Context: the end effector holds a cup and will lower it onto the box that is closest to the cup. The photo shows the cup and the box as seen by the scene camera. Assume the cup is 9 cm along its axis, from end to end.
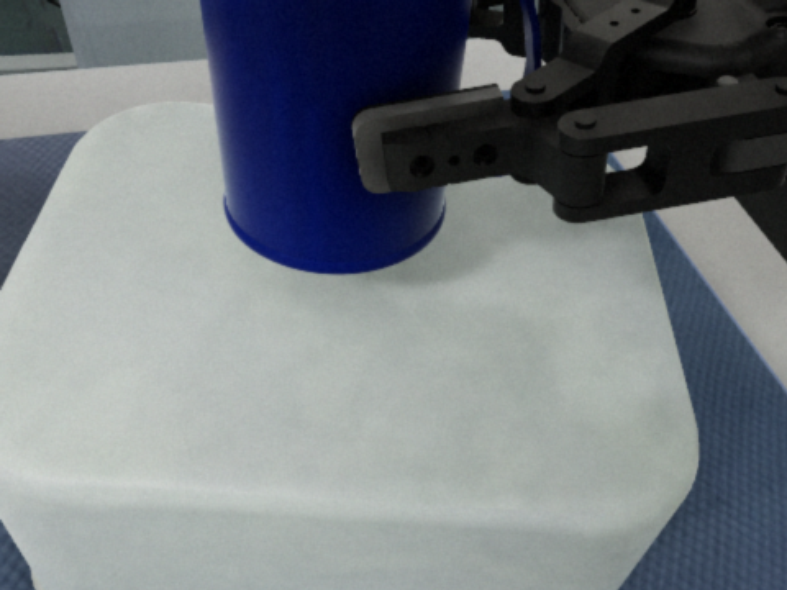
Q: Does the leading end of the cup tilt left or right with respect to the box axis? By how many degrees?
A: right, 1 deg
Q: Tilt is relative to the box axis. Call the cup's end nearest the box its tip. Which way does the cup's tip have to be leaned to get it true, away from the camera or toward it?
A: Away
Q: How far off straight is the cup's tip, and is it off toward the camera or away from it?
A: 5°, toward the camera
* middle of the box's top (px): (355, 264)
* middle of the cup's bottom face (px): (336, 203)
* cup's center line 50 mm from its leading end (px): (337, 61)
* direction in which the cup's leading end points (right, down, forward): [-0.09, 0.70, 0.71]
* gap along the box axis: 29.3 mm
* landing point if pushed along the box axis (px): (334, 263)
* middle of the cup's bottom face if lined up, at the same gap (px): (359, 204)
